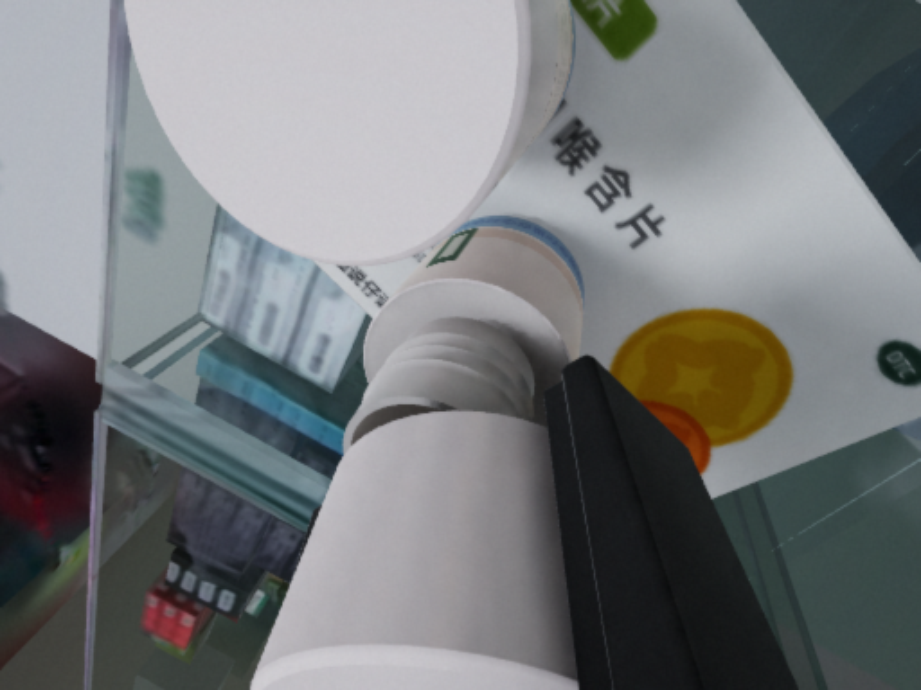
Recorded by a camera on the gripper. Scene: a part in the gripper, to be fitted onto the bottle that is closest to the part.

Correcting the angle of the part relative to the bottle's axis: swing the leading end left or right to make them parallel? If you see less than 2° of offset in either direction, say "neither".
right
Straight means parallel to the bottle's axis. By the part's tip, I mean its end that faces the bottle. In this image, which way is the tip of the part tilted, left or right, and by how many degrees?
Left, 9 degrees
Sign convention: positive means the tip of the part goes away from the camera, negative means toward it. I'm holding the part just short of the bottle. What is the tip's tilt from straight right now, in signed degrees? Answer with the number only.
-4
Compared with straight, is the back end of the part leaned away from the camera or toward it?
Away from the camera
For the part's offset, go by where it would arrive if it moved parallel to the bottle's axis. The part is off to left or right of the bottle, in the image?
Right
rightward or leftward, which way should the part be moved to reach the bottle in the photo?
leftward
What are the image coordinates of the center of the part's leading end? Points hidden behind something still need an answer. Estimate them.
(476, 513)
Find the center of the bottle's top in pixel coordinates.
(425, 469)
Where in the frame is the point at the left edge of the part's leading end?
(334, 479)
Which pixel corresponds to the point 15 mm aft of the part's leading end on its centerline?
(463, 625)
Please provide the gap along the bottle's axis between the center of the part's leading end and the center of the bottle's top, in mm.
3.8
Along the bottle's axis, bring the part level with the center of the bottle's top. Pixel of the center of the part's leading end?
(481, 493)
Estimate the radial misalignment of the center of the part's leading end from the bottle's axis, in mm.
9.0
